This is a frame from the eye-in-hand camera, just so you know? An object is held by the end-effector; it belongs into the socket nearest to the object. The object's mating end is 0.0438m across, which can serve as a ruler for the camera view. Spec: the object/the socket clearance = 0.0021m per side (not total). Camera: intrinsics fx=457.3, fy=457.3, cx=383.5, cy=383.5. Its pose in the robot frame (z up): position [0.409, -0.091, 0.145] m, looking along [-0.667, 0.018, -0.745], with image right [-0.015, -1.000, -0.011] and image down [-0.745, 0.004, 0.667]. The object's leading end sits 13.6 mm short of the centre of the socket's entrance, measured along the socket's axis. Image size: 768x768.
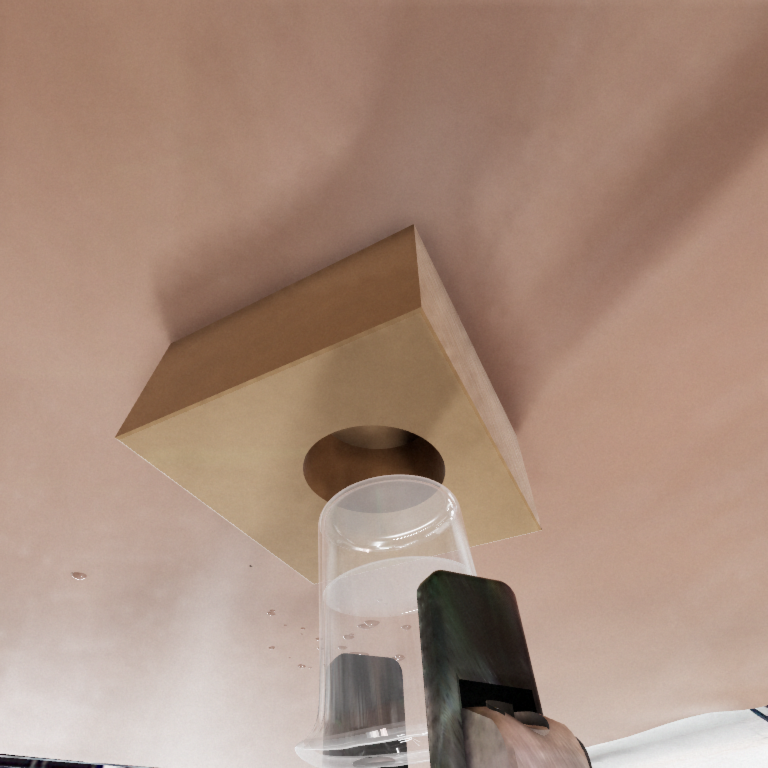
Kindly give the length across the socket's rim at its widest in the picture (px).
142 px

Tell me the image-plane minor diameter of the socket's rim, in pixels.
88 px

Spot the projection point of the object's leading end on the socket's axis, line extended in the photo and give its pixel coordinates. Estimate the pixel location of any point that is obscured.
[373, 508]

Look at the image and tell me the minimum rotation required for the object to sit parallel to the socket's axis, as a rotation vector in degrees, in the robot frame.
[-7, 3, 0]

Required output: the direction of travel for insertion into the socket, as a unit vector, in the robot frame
[0.00, 0.00, -1.00]

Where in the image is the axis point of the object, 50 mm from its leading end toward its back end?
[412, 694]

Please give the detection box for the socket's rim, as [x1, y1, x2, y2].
[303, 425, 444, 513]

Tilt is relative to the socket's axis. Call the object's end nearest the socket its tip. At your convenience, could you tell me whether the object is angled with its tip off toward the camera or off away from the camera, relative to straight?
Toward

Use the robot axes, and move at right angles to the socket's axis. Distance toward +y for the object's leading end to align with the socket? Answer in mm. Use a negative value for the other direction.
+5

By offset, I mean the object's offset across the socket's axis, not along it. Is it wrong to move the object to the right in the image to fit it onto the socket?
Yes

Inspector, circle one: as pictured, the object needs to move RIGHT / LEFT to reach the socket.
Left

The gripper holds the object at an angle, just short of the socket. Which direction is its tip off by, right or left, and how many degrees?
Left, 7 degrees

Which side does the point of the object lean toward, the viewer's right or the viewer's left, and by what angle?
The viewer's left, 7°

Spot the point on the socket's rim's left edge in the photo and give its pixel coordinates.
[303, 472]

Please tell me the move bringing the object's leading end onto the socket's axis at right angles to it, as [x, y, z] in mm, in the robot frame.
[-0.8, 4.9, 0.0]

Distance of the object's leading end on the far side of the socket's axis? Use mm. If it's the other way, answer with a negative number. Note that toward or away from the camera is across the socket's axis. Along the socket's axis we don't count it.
-1

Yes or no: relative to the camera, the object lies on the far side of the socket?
No

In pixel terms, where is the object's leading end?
[388, 507]

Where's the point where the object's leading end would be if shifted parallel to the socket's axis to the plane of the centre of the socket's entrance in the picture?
[388, 472]

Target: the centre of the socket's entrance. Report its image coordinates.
[374, 473]
